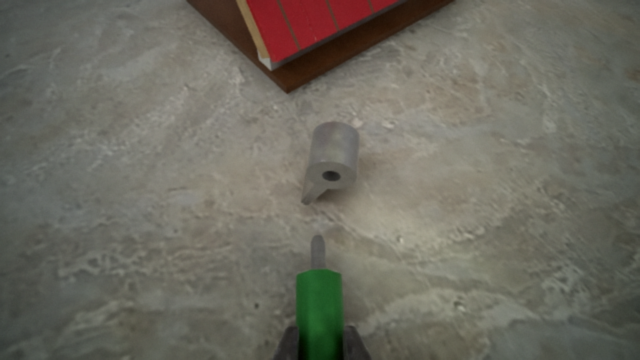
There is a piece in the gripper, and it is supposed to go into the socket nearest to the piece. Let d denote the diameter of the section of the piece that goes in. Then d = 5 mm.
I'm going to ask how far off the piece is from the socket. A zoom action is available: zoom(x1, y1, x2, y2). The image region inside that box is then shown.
zoom(240, 150, 450, 360)
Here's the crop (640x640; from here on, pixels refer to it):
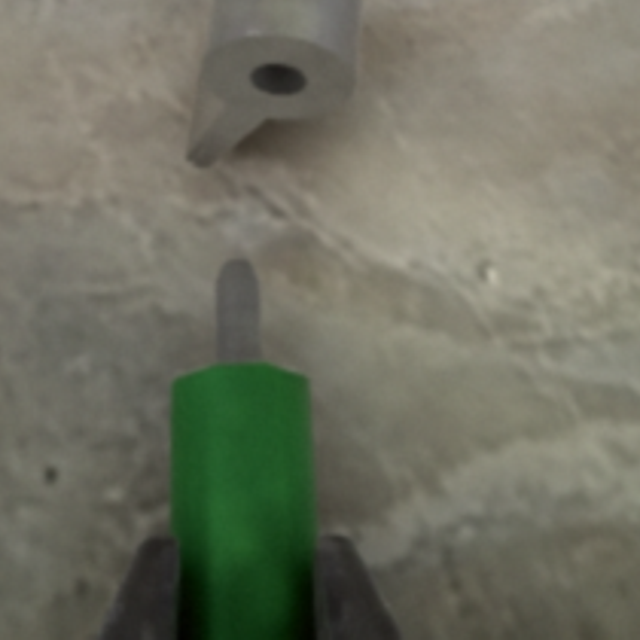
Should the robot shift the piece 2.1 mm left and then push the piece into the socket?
Not yet. That move goes the wrong way. Swing the piece's rear end 8 degrees left, pivoting on its leading end. Shift the piece 2.1 mm right. Then slide it straight in.
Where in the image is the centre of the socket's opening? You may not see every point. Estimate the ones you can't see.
(278, 79)
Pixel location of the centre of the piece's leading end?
(236, 262)
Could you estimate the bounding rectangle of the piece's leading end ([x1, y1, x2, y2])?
[218, 255, 255, 270]
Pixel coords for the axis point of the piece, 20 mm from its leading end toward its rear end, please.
(241, 448)
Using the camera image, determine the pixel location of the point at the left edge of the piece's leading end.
(218, 263)
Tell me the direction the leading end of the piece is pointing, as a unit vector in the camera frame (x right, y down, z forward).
[-0.03, -0.85, 0.53]
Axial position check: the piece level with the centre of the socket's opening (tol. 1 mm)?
no
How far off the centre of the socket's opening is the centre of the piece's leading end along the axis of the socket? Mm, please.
24.3 mm
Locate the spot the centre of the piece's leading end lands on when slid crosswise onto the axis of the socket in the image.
(256, 263)
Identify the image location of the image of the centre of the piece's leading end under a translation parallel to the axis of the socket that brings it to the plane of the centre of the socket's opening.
(260, 79)
